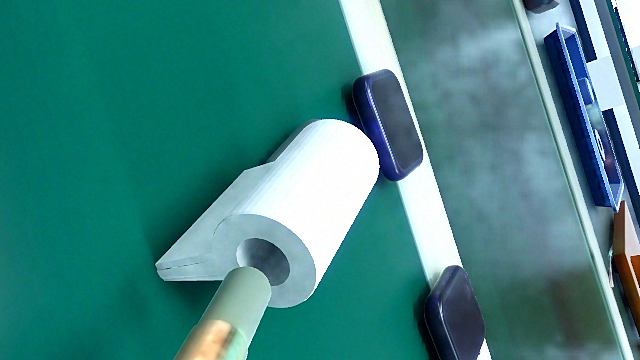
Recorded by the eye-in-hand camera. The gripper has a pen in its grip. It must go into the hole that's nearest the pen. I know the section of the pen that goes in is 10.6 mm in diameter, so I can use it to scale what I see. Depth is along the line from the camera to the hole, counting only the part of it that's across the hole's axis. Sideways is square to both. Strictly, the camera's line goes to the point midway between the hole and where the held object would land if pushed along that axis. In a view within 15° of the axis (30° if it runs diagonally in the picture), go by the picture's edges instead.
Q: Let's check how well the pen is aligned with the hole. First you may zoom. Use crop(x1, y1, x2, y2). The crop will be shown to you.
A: crop(160, 170, 350, 360)
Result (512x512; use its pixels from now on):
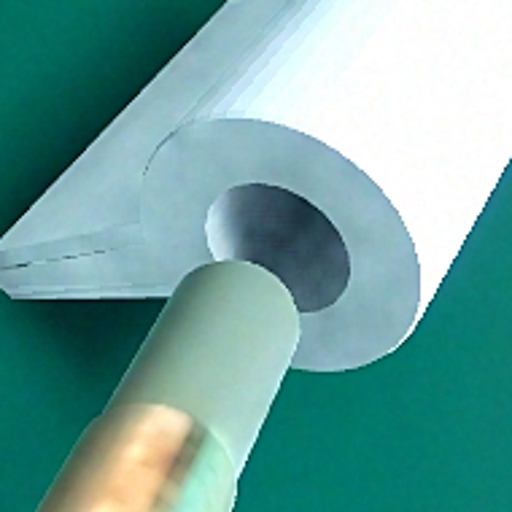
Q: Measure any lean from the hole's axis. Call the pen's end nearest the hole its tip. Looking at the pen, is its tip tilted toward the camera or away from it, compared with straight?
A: away
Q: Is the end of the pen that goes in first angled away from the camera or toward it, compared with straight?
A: away
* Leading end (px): (241, 307)
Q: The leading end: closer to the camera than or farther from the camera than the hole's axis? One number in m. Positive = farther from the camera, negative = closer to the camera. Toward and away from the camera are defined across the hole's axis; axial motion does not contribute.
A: -0.004
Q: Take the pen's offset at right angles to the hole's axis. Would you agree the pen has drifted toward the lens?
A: Yes
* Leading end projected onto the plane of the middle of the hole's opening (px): (299, 225)
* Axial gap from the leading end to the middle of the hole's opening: 0.010 m
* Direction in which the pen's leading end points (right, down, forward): [0.19, -0.42, 0.89]
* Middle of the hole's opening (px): (277, 249)
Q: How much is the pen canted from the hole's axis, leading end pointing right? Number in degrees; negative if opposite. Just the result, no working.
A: -5.2
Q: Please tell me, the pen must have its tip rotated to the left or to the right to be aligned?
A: To the right.
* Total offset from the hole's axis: 0.004 m
